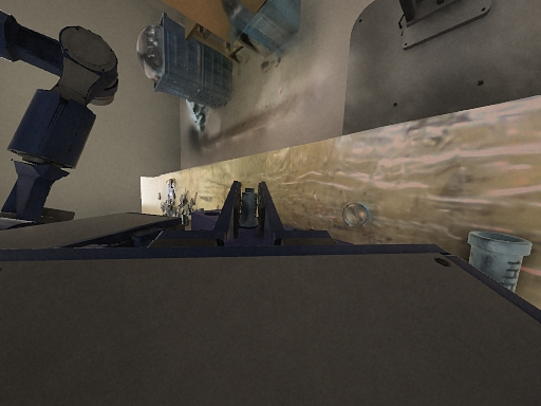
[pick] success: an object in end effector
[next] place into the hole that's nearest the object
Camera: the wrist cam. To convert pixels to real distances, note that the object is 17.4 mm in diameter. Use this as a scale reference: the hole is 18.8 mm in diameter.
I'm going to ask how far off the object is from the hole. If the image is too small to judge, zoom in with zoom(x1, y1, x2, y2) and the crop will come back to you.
zoom(190, 150, 300, 260)
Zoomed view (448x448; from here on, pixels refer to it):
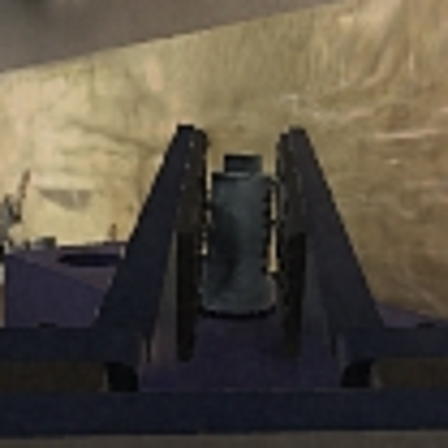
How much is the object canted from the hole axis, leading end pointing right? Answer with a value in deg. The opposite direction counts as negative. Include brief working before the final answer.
Leading end at (235, 301)
30 mm back along its center line: (242, 170)
If it were straight, that would be at (242, 169)
The difference has a component of 0.4 px right
At about 4.57 px/mm, that's 0.4 / 4.57 = 0.1 mm
Its tail end leans asin(0.1 / 30) = 0° that way
Answer: 0
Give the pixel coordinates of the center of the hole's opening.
(234, 308)
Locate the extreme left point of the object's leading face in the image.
(196, 299)
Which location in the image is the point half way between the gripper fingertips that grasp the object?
(241, 182)
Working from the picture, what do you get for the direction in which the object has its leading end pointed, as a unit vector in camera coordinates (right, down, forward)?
[-0.08, 0.98, 0.18]
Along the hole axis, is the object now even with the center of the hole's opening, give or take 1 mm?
yes
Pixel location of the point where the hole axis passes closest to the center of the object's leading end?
(234, 305)
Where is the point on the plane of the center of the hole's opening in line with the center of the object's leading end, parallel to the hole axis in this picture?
(235, 304)
